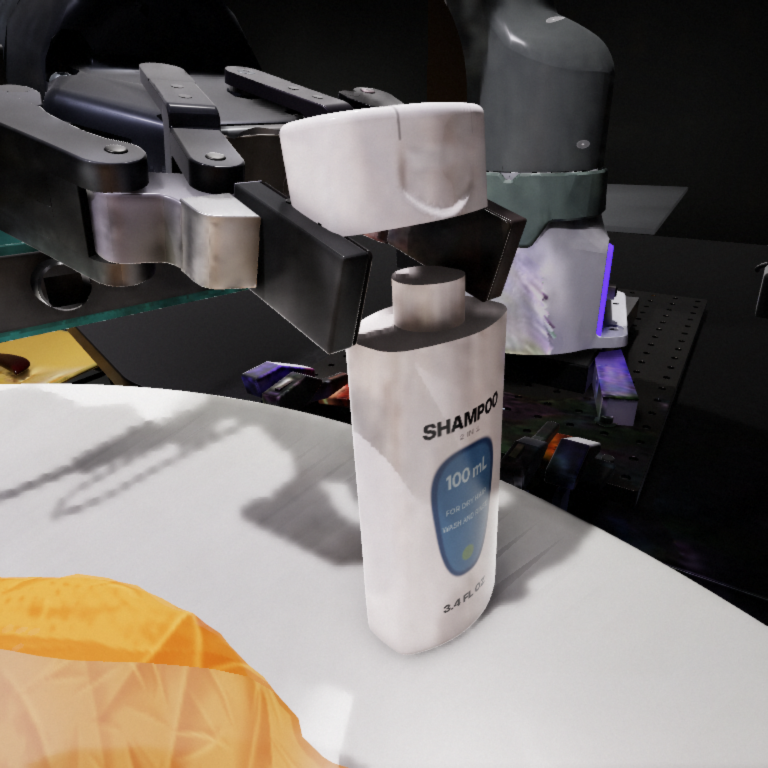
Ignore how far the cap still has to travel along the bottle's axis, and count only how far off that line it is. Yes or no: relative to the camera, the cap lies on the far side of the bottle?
No
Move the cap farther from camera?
Yes
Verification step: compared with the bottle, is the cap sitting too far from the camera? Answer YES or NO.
NO
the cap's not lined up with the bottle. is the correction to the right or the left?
to the right
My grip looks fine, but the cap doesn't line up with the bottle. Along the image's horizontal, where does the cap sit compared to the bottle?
To the left of it.
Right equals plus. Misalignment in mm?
-7 mm
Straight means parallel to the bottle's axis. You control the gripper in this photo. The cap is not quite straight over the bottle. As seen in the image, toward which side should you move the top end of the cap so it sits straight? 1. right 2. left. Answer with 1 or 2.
1
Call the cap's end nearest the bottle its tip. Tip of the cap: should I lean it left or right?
Left.
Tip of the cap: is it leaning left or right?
Right.
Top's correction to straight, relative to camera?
3° toward the camera.
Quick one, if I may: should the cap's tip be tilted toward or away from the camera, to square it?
Away
